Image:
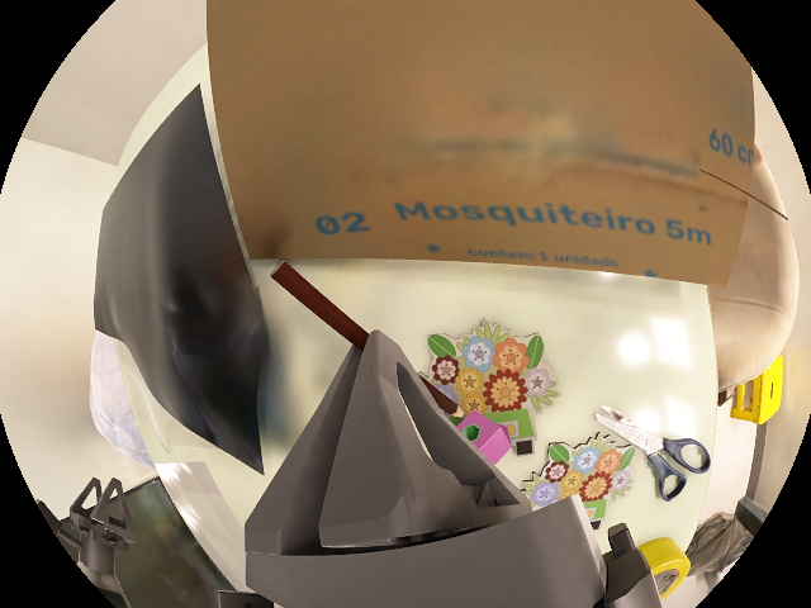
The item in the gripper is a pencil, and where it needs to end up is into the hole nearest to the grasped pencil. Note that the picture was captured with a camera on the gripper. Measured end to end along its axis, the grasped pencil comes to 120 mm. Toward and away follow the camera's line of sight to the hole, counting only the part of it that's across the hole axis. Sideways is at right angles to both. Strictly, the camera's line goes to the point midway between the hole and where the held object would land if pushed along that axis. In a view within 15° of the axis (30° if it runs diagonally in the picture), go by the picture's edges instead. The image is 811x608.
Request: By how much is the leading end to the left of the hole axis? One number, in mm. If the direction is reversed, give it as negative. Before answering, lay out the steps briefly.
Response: Leading end at (465, 417), hole at (470, 433)
Gap along the axis ≈ 20.8 mm
Pushed straight in, it lands at (476, 433)
Its miss has a component of 4.7 px right
Scale that way ≈ 1.69 px/mm
Offset = 4.7 / 1.69 = 2.8 mm
=> -2.8

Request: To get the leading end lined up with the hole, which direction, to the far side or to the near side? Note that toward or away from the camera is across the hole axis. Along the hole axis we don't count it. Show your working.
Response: Leading end at (465, 417), hole at (470, 433)
Gap along the axis ≈ 20.8 mm
Pushed straight in, it lands at (476, 433)
Its miss has a component of 4.0 px to the near side
Scale that way ≈ 1.36 px/mm
Offset = 4.0 / 1.36 = 2.9 mm
=> Far side

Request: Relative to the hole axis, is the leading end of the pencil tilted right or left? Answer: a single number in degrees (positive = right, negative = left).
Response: 10

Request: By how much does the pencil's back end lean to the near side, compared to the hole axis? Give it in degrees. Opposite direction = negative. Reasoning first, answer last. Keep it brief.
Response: Leading end at (465, 417)
50 mm back along its center line: (410, 377)
If it were straight, that would be at (424, 361)
The difference has a component of 3.4 px to the near side
At about 1.51 px/mm, that's 3.4 / 1.51 = 2.3 mm
Its back end leans asin(2.3 / 50) = 3° that way, so its leading end points to the far side
=> 3

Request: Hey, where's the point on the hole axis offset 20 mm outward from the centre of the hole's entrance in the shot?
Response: (458, 417)

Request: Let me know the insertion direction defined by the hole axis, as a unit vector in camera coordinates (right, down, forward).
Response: [0.48, 0.74, 0.47]

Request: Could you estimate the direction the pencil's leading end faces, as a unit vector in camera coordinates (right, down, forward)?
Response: [0.60, 0.61, 0.52]

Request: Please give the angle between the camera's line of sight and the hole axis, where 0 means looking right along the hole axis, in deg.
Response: 33

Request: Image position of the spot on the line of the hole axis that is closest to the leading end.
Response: (458, 417)
